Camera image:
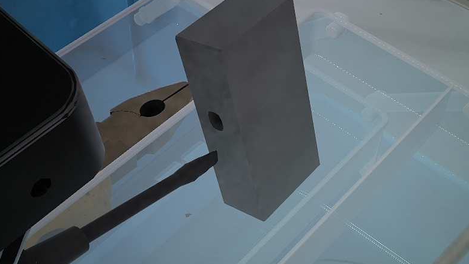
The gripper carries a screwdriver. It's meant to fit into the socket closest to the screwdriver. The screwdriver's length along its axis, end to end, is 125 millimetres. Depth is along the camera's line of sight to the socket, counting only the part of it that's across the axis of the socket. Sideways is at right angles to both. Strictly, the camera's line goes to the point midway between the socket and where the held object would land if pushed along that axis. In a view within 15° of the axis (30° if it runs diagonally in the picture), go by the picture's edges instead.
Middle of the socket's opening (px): [215, 121]
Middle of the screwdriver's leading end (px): [216, 156]
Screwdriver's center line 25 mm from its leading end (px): [152, 194]
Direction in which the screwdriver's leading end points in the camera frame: [0.65, -0.43, 0.62]
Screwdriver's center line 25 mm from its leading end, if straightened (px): [158, 208]
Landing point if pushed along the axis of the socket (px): [227, 146]
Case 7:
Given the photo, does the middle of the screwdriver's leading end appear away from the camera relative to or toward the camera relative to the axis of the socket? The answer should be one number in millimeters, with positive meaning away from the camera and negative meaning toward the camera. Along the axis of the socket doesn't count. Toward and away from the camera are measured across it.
5.0
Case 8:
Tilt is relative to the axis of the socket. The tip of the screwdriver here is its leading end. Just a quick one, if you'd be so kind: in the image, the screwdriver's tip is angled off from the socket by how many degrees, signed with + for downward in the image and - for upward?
+9°
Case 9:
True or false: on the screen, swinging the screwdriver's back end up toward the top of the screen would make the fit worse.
True
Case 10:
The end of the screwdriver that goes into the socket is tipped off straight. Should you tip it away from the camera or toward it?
toward
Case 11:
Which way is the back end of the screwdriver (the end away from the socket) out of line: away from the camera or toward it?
Toward it
